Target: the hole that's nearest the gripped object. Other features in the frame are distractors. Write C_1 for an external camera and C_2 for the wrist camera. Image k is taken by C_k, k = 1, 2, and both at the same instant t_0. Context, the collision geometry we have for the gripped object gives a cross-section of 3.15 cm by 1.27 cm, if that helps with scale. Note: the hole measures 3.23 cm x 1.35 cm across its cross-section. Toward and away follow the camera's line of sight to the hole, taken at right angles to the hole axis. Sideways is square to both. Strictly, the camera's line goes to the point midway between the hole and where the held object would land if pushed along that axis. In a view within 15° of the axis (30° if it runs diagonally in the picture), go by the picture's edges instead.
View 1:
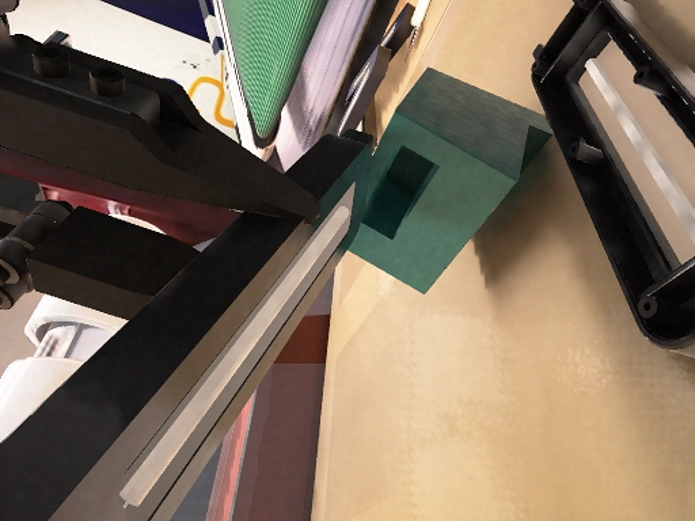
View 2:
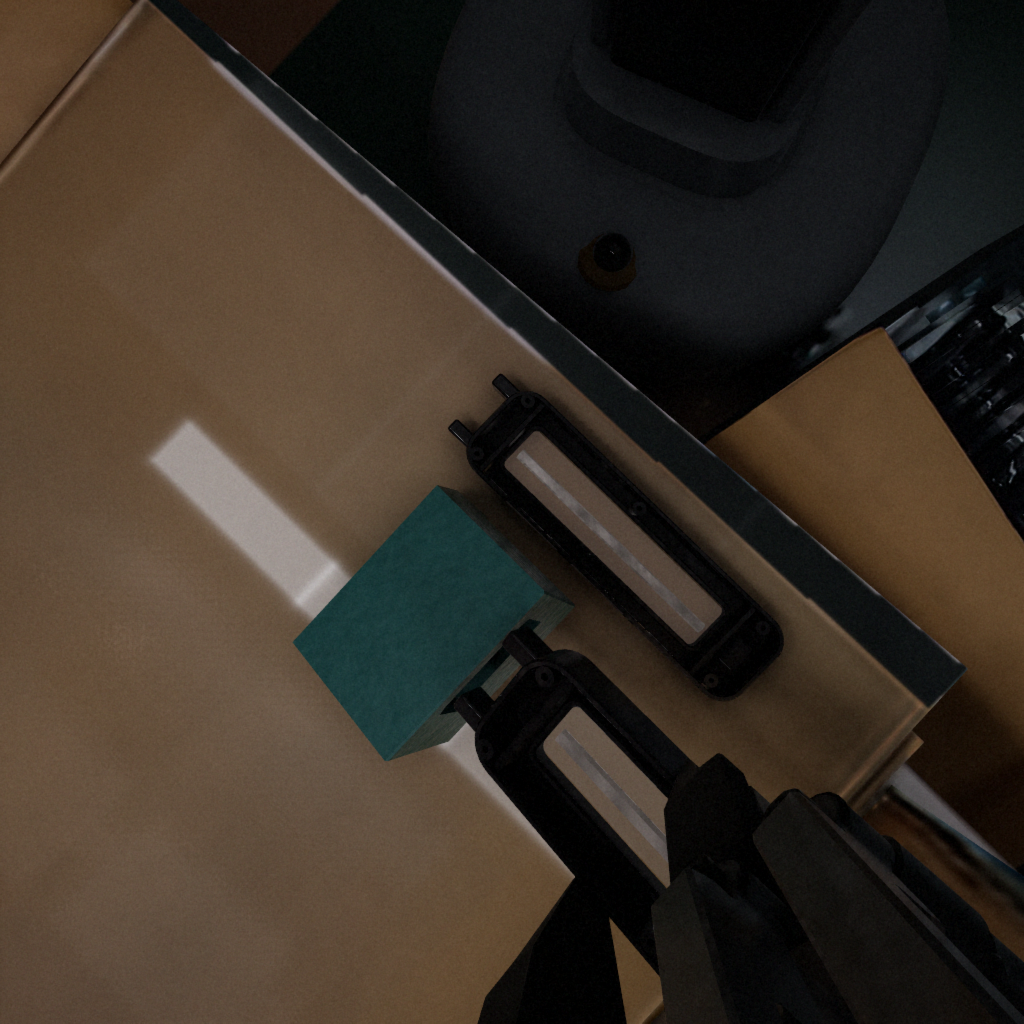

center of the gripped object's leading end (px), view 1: (356, 167)
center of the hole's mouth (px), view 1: (395, 195)
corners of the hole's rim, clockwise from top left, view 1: (399, 142), (440, 166), (392, 240), (357, 220)
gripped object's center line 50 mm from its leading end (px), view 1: (277, 265)
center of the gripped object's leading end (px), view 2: (489, 665)
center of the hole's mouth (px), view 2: (491, 666)
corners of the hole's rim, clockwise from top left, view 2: (528, 618), (541, 621), (457, 711), (437, 715)
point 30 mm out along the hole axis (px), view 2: (576, 760)
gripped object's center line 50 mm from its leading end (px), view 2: (656, 846)
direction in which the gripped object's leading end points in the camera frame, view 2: [-0.68, -0.63, 0.38]
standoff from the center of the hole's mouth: 2.6 mm
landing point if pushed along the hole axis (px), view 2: (481, 656)
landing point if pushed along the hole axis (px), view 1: (359, 163)
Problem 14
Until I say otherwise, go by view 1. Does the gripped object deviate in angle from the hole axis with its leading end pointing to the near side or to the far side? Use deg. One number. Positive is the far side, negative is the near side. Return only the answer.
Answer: 0
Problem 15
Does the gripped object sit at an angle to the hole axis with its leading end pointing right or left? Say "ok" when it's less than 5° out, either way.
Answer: ok
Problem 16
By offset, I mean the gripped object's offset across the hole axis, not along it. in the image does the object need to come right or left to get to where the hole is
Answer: right
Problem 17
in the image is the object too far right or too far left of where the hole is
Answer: too far left
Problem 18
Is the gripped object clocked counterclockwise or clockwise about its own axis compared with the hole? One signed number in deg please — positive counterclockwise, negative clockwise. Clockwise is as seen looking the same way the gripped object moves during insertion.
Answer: 17
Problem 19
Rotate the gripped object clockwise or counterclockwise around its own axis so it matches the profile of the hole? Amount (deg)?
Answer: clockwise, 17°
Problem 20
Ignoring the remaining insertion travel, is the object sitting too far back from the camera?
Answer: No.
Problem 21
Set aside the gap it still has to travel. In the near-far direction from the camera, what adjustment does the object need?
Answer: Move it farther from the camera.
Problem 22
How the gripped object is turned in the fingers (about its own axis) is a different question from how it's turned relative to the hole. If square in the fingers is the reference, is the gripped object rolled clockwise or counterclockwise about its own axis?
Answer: counterclockwise
